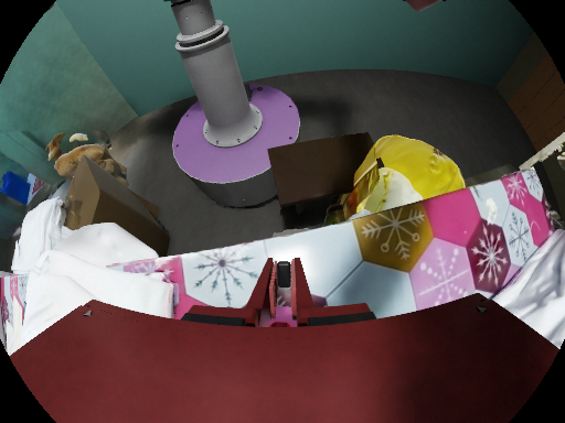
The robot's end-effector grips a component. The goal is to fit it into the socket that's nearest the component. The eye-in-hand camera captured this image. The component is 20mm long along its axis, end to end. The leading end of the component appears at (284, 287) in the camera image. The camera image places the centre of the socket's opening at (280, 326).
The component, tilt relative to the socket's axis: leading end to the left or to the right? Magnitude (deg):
0 degrees

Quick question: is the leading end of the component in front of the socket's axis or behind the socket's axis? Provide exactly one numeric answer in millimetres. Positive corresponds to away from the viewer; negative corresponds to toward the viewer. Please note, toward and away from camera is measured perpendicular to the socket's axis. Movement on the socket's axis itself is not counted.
3.3

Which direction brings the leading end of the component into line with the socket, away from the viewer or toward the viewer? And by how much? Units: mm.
3.3 mm toward

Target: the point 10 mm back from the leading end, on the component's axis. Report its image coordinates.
(284, 274)

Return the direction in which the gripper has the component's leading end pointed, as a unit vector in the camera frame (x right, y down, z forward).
[0.04, 0.99, 0.11]

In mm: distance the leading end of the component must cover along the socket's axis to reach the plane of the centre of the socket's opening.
32.5 mm

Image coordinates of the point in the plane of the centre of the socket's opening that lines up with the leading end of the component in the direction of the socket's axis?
(286, 323)
